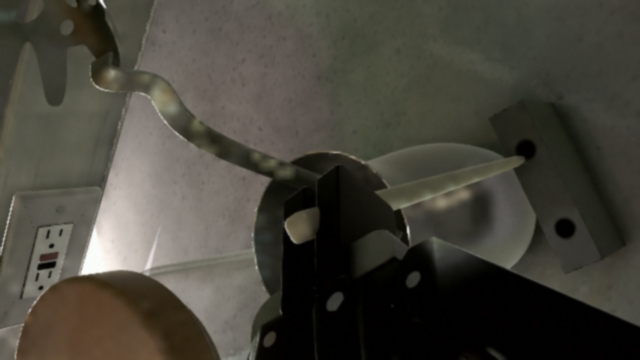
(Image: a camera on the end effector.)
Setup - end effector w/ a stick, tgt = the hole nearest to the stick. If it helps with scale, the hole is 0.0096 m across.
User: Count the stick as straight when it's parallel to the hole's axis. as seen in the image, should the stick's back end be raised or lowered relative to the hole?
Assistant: it should be raised.

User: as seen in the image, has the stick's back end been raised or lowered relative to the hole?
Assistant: it's been lowered.

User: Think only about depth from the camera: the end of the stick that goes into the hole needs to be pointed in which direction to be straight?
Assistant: Toward the camera

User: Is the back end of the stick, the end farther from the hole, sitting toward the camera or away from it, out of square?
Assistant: Toward the camera

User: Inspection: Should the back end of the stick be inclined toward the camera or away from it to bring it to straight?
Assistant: The back end should be inclined 6.7° away from the camera.

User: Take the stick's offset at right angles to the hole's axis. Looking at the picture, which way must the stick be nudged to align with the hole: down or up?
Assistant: Up

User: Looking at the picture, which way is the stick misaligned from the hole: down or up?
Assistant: Down

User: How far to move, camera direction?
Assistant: 1 mm toward the camera.

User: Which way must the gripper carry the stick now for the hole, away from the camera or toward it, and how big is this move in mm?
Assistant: Toward the camera, 1 mm.

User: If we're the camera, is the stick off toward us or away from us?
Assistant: away from us
